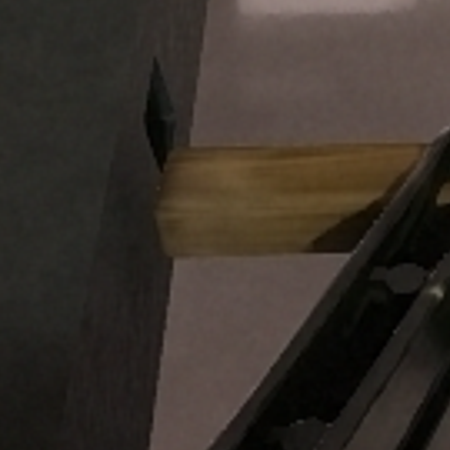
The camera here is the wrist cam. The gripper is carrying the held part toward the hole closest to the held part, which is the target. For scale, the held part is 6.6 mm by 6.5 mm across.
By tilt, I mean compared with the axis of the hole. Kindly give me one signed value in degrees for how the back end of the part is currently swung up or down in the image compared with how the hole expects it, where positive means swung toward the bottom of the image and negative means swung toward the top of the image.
+7°

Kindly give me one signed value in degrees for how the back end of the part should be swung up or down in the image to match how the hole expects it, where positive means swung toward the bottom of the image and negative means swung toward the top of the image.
-7°

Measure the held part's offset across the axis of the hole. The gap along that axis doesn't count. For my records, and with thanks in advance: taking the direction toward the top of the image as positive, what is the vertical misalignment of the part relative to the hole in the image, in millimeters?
-6.7 mm

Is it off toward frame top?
No

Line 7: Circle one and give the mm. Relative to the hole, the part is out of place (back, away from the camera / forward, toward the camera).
Forward, toward the camera, 9.8 mm

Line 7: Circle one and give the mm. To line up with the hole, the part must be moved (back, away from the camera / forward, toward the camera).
Back, away from the camera, 9.8 mm
